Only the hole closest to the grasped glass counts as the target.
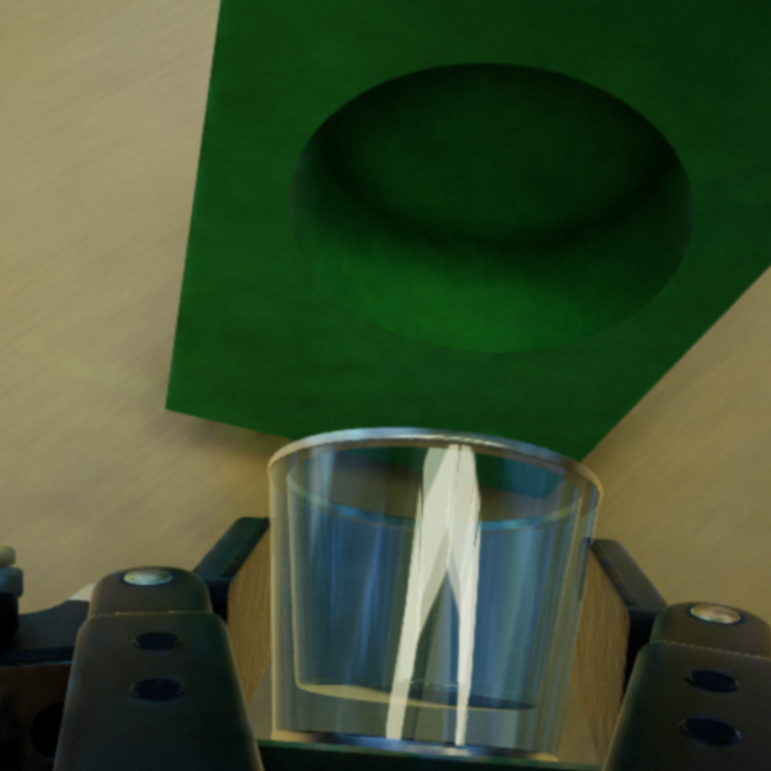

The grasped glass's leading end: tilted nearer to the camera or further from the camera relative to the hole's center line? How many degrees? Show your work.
If it were straight, the grasped glass would be seen about 62° from end-on
It's seen about 74° from end-on
Its back end leans 74 - 62 = 12° further from the camera, so its leading end points nearer to the camera
Final answer: Nearer, 12°
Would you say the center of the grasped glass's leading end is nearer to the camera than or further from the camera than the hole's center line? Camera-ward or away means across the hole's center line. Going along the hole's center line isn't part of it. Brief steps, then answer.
Leading end at [433, 482], hole at [485, 232]
Gap along the axis ≈ 23.3 mm
Pushed straight in, it lands at [447, 357]
Its miss has a component of 126.1 px further from the camera
Scale that way ≈ 4.32 px/mm
Offset = 126.1 / 4.32 = 29.2 mm
Final answer: Further
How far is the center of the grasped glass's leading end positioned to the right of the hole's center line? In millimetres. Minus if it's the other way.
-3.8
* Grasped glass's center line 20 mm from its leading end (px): [423, 616]
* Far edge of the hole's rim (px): [471, 351]
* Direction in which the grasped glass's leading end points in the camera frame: [0.09, -0.95, 0.31]
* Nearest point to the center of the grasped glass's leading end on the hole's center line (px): [472, 373]
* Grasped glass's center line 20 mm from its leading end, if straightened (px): [420, 608]
